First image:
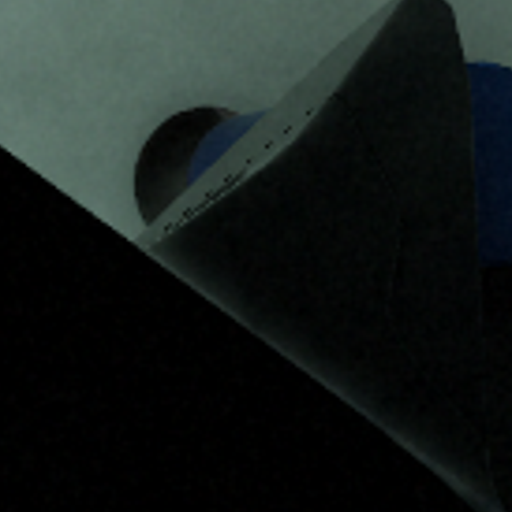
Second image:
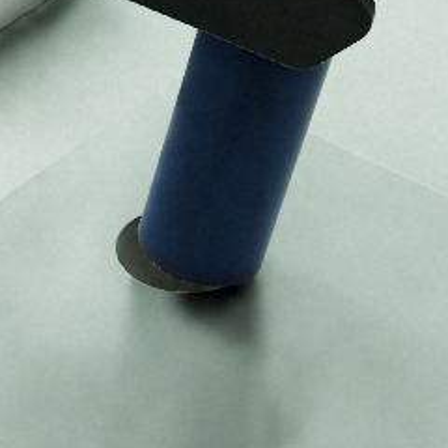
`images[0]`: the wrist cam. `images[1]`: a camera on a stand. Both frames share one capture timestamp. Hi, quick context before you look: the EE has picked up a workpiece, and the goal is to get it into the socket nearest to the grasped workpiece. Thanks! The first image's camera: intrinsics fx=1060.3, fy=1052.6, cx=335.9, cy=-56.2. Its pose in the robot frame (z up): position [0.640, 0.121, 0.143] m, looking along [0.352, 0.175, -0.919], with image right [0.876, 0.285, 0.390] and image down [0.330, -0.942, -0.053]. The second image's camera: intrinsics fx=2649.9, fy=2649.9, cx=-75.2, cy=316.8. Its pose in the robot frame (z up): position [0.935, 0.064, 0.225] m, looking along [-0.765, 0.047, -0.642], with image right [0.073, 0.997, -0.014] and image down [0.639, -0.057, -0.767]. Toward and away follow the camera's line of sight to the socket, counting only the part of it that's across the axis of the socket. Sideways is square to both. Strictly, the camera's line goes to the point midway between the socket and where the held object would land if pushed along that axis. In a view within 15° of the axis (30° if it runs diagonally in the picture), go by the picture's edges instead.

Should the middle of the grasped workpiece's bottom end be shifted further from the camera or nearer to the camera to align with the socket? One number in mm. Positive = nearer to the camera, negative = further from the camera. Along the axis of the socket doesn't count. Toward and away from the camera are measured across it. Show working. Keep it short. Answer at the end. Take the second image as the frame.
The second image: leading end at [199, 248], socket at [184, 248]
The first image: leading end at [249, 182], socket at [205, 178]
Let g be the gap along the axis, d the offset away from the second image's camera, and s the offset to the right in the second image
s ≈ 1.9 mm
In the second image it looks 0.2 mm out along the axis: 0.78 g + 0.62 d = 0.2
In the first image it looks 4.7 mm out along the axis: 0.32 g - 0.95 d - 0.02 s = 4.7
Solving: g = 3.3 mm, d = -3.9 mm
=> -3.9

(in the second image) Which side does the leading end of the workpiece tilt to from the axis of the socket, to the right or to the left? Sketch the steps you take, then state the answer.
Leading end at [199, 248]
20 mm back along its center line: [241, 117]
If it were straight, that would be at [208, 114]
The difference has a component of 33.0 px to the right
At about 8.57 px/mm, that's 33.0 / 8.57 = 3.9 mm
Its tail end leans asin(3.9 / 20) = 11° that way, so its leading end points to the left
=> Left

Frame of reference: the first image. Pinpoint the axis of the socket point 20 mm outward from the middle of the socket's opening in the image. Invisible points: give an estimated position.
[260, 207]

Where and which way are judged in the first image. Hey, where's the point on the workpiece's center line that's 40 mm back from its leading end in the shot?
[430, 166]

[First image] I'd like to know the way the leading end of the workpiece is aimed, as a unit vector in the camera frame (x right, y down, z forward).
[-0.45, 0.23, 0.86]

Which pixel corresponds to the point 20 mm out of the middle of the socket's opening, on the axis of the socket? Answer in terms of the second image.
[192, 117]

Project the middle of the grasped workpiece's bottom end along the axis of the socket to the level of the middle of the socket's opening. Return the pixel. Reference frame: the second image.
[197, 269]

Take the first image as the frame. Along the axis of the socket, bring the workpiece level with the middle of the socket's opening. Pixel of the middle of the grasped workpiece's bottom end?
[240, 178]

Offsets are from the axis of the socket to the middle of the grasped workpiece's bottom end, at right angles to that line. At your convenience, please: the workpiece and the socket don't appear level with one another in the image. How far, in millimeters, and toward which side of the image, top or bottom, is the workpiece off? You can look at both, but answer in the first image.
Toward the top, 1.9 mm

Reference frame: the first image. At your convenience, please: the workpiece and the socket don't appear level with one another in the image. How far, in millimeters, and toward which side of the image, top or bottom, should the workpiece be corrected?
Toward the bottom, 1.9 mm

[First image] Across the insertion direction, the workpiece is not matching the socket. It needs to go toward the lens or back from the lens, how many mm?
Toward the lens, 3.9 mm.

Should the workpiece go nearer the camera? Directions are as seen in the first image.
Yes

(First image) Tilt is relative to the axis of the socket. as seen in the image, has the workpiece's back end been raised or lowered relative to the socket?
it's been raised.

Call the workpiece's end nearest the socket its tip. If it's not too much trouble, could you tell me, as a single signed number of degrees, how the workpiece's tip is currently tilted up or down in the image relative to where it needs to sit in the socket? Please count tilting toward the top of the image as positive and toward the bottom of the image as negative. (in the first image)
-11°
